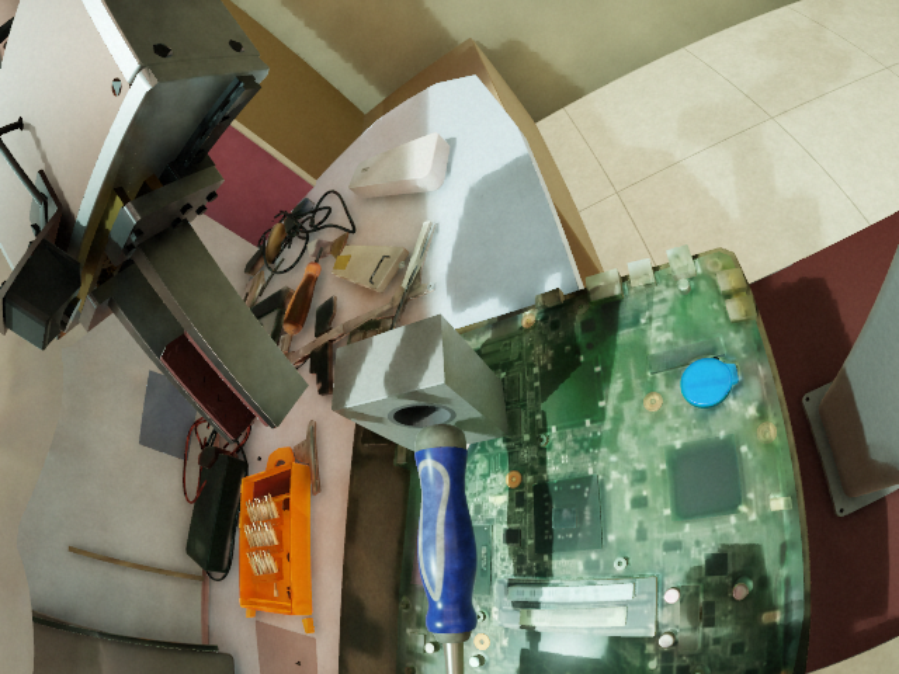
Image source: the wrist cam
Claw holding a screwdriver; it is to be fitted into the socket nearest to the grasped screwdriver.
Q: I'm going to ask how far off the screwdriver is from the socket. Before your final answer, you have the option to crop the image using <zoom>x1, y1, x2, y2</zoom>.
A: <zoom>270, 370, 530, 630</zoom>
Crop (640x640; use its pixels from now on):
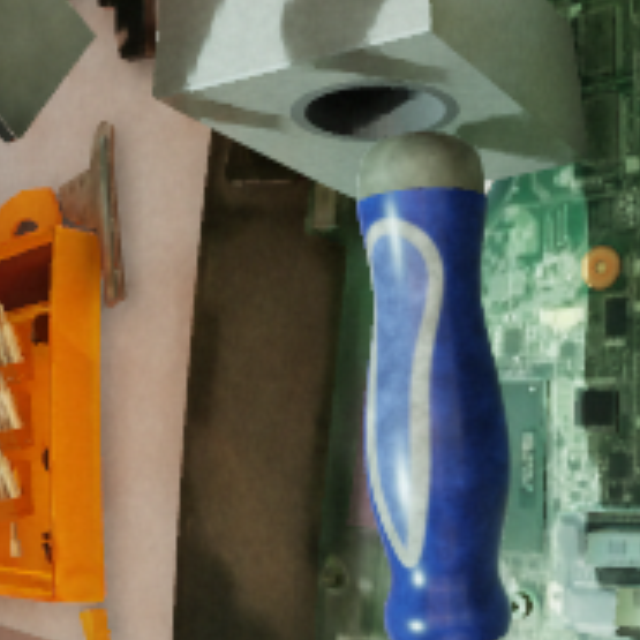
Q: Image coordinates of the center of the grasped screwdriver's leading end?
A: (418, 137)
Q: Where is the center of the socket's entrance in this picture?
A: (374, 113)
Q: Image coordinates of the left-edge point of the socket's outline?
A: (304, 115)
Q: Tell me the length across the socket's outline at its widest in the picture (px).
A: 140 px
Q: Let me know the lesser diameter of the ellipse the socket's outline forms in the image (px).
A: 52 px
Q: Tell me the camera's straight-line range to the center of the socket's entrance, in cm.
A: 18.6 cm
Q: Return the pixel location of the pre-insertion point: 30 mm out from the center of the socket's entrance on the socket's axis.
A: (379, 275)
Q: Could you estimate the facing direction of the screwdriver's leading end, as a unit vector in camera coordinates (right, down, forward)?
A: [-0.06, -0.88, 0.47]
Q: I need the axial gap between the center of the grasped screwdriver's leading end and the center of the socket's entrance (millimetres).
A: 4.2 mm
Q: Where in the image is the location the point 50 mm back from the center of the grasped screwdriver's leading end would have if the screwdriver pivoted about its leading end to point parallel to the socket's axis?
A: (432, 415)
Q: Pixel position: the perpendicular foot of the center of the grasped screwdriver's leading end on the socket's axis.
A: (375, 135)
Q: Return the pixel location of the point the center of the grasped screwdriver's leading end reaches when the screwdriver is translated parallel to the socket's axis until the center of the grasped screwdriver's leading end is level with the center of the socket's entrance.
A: (417, 115)
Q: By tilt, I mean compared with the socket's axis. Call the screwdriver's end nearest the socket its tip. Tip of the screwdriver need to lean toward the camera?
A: No
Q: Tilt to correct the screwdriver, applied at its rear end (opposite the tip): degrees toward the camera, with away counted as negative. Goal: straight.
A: 4°
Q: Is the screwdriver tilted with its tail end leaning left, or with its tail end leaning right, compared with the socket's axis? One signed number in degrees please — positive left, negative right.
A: -1
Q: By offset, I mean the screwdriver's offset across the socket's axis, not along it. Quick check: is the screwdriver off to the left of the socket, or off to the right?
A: It's off to the right.
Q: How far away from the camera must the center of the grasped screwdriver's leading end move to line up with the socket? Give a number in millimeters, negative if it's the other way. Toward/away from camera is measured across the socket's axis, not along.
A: -1.6
